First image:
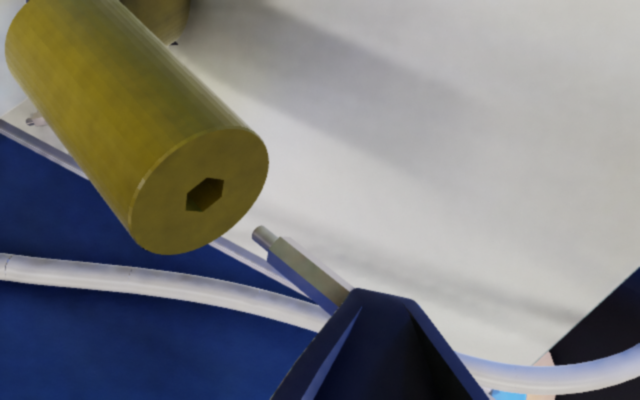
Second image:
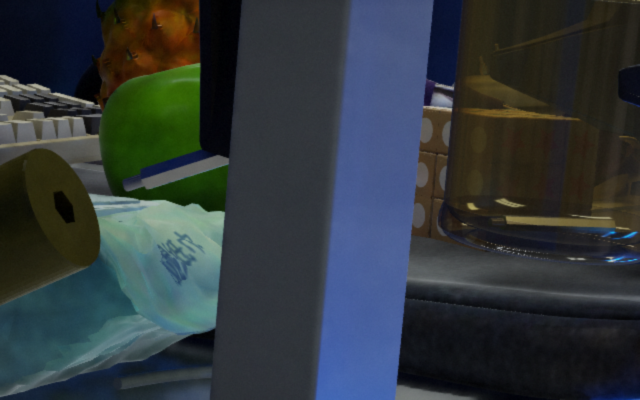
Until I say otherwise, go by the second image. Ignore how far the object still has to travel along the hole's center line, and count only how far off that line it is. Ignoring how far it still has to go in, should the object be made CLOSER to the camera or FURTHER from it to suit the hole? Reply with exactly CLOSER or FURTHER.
CLOSER

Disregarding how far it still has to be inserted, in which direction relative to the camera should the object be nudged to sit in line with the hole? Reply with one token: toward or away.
toward

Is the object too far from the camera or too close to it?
Too far from the camera, by 2.9 mm.

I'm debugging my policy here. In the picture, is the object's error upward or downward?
Downward

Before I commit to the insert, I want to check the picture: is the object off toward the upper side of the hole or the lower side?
It's off toward the lower side in the picture.

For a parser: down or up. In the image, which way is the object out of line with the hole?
down

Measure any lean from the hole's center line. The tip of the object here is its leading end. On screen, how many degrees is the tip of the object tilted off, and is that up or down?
6°, up

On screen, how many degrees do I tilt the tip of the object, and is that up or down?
6°, down

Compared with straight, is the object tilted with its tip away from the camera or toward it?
It's tilted with its tip toward the camera.
